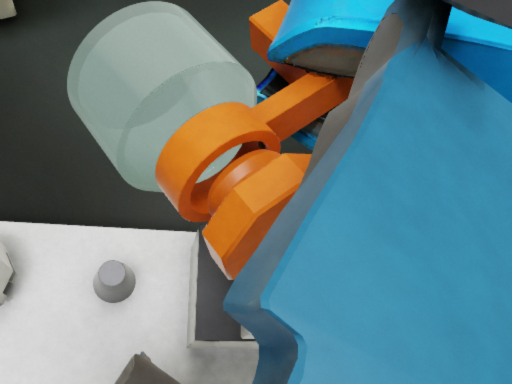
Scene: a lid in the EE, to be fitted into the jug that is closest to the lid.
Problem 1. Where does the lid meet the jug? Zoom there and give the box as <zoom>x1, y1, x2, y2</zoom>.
<zoom>160, 110, 330, 280</zoom>
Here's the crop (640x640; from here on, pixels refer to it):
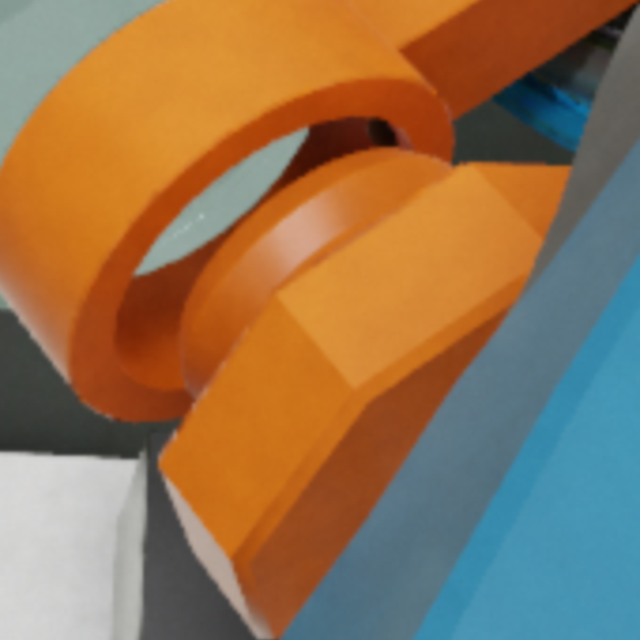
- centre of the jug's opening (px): (270, 258)
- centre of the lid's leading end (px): (309, 266)
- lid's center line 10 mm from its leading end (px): (377, 345)
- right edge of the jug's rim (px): (411, 138)
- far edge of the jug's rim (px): (323, 319)
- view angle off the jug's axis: 62°
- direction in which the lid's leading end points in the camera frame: [-0.59, -0.69, 0.43]
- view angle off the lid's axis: 63°

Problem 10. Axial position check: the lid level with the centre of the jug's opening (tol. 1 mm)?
yes
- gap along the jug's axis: 1 mm
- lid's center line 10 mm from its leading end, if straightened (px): (377, 345)
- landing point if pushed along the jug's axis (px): (305, 261)

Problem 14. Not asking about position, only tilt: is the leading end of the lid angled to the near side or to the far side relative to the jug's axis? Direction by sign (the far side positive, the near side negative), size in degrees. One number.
0

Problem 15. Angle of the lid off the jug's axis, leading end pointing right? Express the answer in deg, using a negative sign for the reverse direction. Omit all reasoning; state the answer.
0

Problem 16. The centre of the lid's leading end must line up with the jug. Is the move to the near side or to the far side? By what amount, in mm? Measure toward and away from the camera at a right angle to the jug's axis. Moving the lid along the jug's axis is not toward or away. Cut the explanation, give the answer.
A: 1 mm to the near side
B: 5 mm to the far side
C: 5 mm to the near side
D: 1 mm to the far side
C

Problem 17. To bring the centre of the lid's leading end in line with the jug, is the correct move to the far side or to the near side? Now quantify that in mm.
5 mm to the near side

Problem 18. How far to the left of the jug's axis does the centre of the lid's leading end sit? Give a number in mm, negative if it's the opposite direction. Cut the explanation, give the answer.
-2

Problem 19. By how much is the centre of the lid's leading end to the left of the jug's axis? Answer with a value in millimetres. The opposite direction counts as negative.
-2
